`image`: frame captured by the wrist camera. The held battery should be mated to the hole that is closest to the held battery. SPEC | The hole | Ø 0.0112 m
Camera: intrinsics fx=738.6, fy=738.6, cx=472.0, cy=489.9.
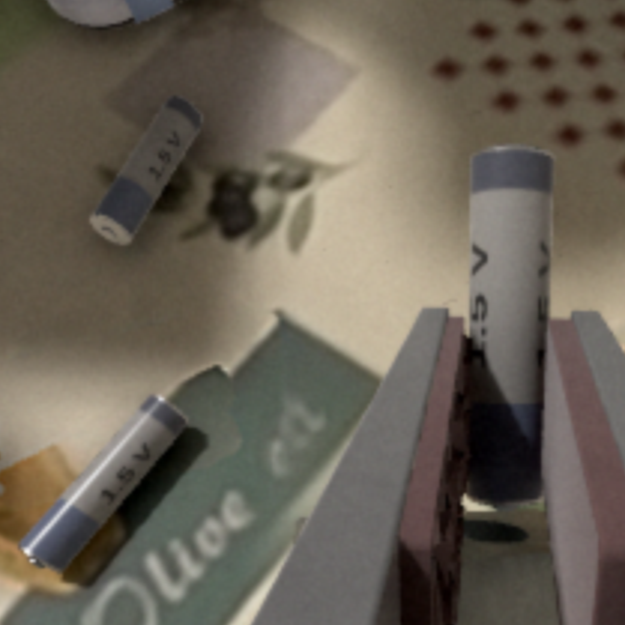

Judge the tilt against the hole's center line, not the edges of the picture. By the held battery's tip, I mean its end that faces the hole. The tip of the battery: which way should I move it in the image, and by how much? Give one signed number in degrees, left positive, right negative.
5.4°

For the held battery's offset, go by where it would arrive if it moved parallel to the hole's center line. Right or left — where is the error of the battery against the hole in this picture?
Right

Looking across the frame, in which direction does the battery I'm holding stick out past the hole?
To the right.
